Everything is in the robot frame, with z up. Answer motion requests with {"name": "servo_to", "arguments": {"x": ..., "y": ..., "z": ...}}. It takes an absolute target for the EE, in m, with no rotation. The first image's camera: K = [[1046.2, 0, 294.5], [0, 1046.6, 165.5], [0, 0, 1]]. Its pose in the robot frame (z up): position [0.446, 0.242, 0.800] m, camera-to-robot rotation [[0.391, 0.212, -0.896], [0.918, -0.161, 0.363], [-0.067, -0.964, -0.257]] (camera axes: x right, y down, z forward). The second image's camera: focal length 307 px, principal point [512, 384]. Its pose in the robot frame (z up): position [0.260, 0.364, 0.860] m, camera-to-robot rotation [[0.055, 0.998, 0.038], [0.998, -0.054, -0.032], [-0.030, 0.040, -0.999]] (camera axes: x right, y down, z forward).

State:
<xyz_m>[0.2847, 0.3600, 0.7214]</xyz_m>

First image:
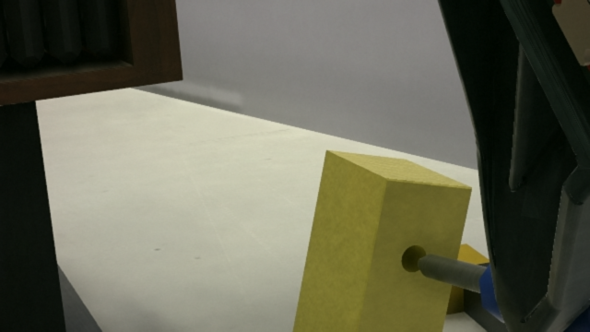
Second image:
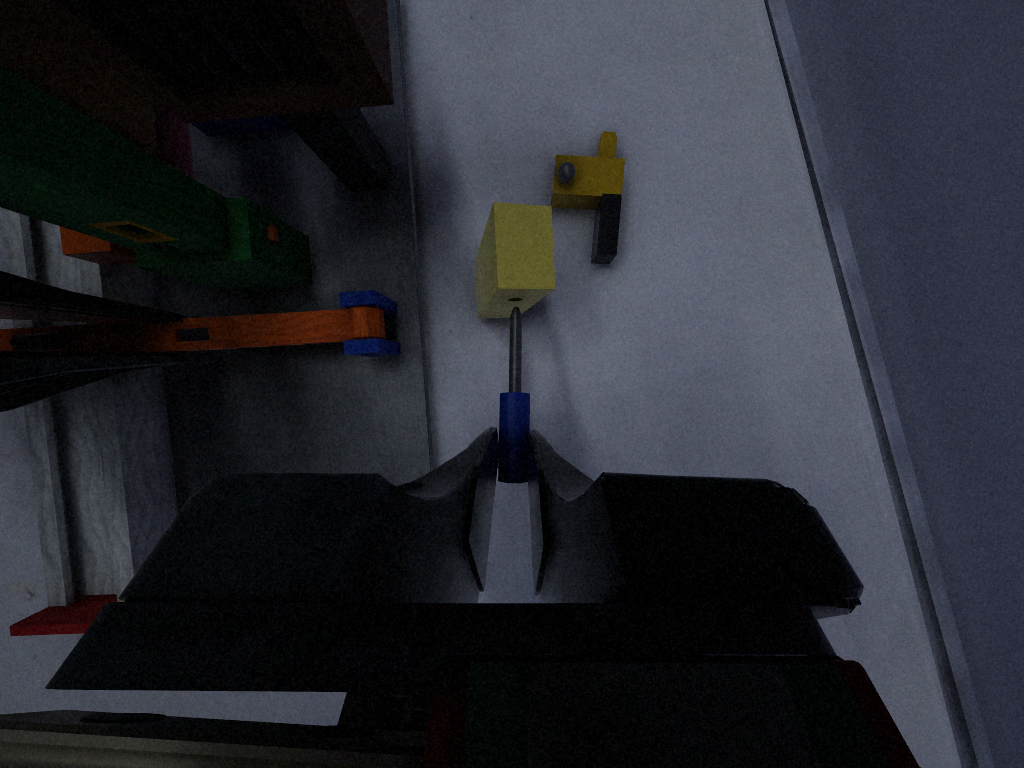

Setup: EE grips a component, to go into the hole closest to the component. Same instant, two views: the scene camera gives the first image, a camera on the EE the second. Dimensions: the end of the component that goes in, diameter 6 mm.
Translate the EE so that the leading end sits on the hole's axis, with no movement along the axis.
{"name": "servo_to", "arguments": {"x": 0.2847, "y": 0.3598, "z": 0.7215}}
